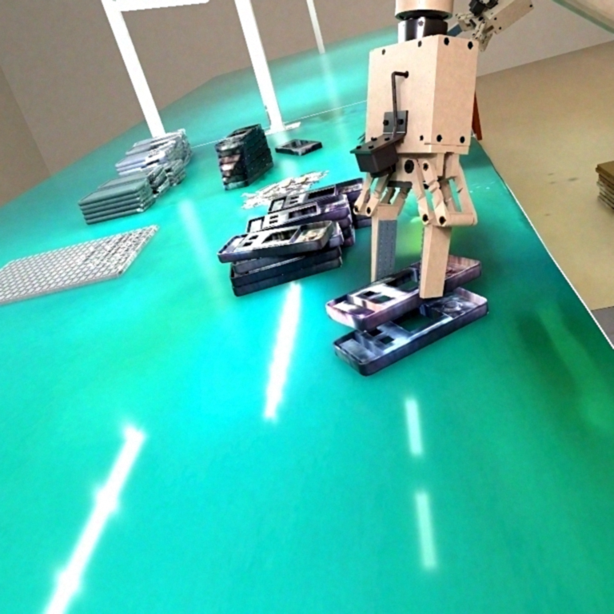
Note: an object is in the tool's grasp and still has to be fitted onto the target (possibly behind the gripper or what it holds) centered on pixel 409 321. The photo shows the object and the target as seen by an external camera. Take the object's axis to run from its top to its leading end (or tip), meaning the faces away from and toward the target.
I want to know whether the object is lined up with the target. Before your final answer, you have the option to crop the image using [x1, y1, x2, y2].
[280, 210, 540, 470]
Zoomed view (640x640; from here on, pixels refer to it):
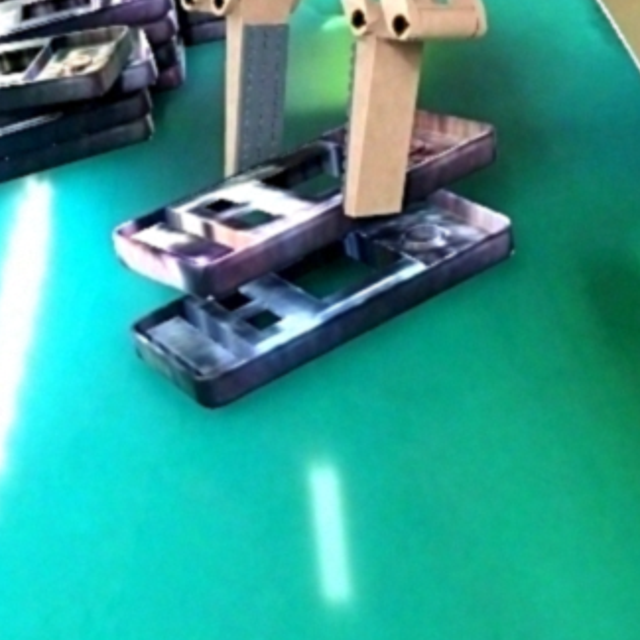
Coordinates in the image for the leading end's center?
(310, 210)
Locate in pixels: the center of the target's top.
(318, 273)
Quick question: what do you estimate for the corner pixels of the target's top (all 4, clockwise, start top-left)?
(120, 324), (418, 178), (520, 220), (200, 385)
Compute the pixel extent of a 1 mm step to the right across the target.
2.9
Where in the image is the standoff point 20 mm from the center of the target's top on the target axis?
(307, 223)
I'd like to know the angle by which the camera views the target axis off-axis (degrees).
61
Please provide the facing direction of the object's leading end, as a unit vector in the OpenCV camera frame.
[0.22, 0.91, 0.36]
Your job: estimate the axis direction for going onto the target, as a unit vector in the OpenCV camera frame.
[0.26, 0.87, 0.42]
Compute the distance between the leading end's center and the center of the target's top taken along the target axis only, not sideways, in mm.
23.4
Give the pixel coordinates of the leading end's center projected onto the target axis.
(305, 214)
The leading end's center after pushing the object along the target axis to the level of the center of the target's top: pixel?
(324, 269)
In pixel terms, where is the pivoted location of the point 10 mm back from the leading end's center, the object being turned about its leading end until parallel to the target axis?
(305, 185)
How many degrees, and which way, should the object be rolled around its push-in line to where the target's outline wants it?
7° clockwise.
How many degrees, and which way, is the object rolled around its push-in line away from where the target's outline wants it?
7° counterclockwise.
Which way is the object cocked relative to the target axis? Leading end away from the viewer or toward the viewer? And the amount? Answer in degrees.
4° toward
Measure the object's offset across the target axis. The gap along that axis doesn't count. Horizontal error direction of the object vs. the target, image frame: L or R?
R
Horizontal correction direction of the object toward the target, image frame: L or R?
L
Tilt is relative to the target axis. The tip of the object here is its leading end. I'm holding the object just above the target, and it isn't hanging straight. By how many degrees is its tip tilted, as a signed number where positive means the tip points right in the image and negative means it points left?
-2°
